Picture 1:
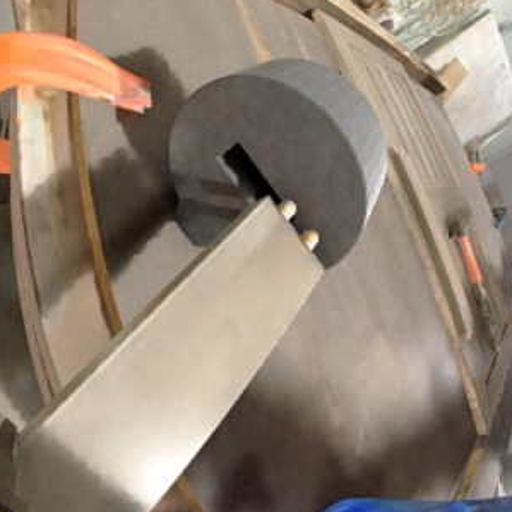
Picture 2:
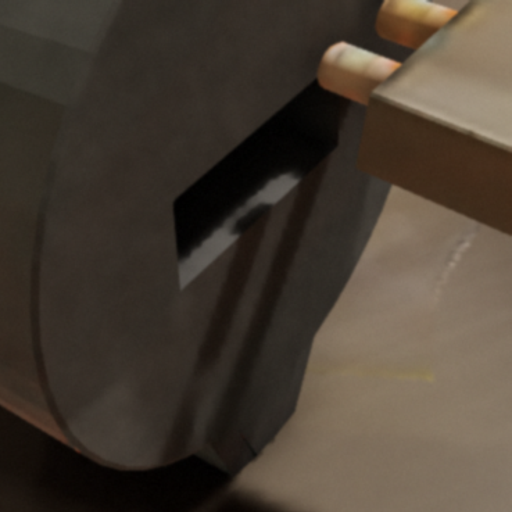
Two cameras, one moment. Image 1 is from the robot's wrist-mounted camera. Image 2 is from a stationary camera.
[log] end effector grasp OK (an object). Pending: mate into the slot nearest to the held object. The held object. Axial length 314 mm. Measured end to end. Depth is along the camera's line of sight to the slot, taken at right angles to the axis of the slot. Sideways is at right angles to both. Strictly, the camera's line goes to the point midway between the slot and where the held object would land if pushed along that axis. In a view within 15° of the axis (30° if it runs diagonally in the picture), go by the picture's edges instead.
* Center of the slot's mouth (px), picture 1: (254, 188)
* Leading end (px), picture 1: (301, 220)
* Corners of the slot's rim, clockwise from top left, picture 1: (215, 158), (238, 140), (296, 219), (270, 231)
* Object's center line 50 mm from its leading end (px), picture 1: (246, 287)
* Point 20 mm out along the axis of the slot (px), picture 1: (235, 207)
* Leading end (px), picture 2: (357, 37)
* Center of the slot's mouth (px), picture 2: (262, 171)
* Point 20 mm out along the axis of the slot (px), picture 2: (364, 206)
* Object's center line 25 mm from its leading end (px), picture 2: (490, 86)
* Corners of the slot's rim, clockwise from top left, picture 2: (172, 201), (341, 56), (338, 145), (180, 291)
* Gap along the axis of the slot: 0.0024 m
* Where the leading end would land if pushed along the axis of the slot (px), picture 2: (345, 34)
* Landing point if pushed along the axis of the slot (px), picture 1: (302, 218)
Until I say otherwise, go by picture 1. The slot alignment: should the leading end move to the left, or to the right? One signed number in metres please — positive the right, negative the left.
-0.0289
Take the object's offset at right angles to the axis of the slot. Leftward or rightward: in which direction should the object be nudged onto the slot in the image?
Leftward
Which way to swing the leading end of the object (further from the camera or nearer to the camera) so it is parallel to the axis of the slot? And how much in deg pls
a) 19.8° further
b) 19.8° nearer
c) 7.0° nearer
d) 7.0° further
d
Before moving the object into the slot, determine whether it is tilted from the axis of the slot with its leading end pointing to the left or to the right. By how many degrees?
Right, 1.3°
